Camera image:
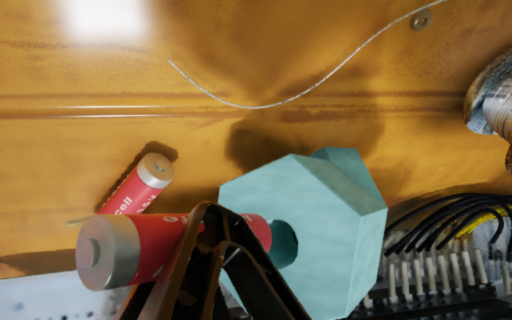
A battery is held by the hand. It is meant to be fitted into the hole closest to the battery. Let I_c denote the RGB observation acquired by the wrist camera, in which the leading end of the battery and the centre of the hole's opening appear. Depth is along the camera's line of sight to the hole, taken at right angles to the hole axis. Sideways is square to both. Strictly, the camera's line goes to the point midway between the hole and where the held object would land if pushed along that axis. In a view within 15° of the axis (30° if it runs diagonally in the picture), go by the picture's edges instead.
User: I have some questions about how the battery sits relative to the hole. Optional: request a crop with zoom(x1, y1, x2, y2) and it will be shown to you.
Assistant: zoom(110, 70, 360, 320)
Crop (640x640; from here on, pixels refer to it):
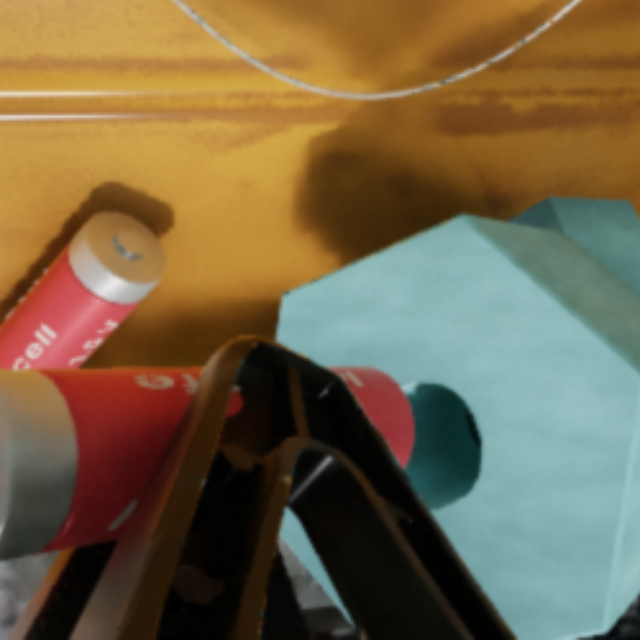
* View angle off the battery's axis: 38 deg
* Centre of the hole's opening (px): (424, 444)
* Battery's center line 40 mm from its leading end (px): (77, 455)
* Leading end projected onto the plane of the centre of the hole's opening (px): (415, 415)
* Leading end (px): (369, 427)
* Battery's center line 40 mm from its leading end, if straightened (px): (116, 492)
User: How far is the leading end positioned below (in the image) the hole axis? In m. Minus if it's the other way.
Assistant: -0.0039
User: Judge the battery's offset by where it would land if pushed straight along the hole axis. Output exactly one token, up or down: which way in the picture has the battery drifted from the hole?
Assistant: up
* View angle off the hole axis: 28 deg
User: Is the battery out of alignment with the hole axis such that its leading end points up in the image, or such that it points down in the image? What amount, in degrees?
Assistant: Down, 6 deg
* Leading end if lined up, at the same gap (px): (378, 459)
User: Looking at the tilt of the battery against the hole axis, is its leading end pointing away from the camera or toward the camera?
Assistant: Toward
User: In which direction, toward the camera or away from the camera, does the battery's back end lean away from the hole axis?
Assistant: Away
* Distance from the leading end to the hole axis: 0.0039 m
